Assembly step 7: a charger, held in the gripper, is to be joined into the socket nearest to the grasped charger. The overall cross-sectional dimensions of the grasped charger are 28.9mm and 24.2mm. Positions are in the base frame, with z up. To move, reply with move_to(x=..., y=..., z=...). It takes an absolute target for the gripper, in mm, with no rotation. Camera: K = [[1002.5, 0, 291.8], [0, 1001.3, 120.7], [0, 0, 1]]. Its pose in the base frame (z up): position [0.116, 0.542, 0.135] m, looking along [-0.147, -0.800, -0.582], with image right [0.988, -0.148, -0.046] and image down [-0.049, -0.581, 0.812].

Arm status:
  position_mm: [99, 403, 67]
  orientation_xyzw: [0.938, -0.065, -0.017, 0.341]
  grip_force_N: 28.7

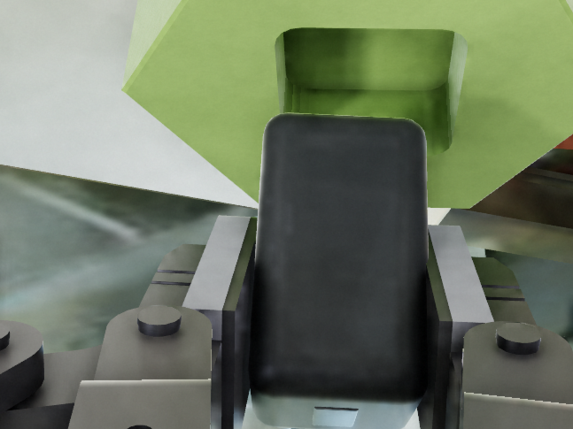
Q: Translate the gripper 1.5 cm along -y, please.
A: move_to(x=99, y=388, z=67)

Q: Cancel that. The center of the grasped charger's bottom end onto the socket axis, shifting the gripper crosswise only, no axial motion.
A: move_to(x=103, y=402, z=67)
